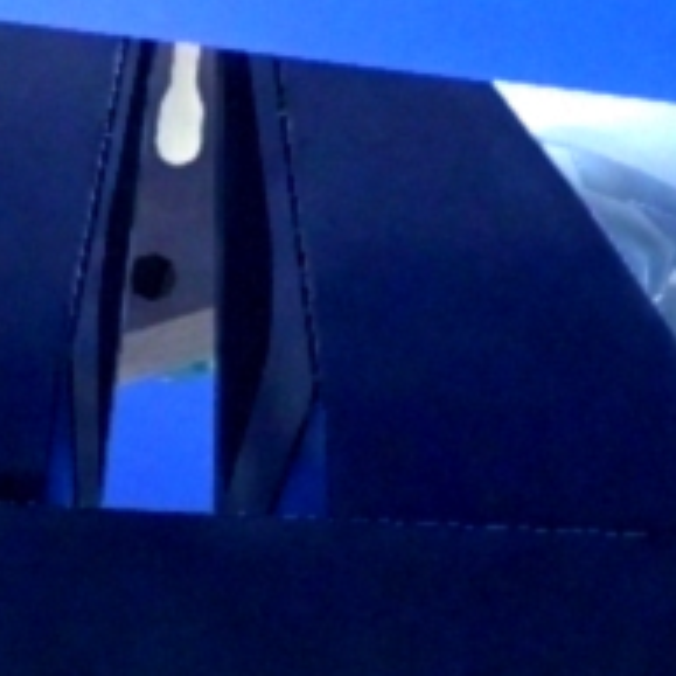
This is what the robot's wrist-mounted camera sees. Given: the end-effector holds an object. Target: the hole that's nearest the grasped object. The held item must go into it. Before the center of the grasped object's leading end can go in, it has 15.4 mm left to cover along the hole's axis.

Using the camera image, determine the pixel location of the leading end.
(177, 157)
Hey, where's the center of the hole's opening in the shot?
(152, 276)
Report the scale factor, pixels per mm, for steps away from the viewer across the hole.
8.2
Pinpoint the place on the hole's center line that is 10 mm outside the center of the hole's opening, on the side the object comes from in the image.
(165, 241)
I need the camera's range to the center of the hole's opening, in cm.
17.8 cm
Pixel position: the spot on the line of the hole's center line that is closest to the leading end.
(172, 221)
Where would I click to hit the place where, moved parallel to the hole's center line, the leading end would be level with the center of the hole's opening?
(157, 215)
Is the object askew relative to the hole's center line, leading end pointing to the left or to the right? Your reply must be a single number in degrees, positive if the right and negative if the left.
7
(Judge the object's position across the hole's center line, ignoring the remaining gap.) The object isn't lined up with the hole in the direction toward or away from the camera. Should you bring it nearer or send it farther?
Nearer
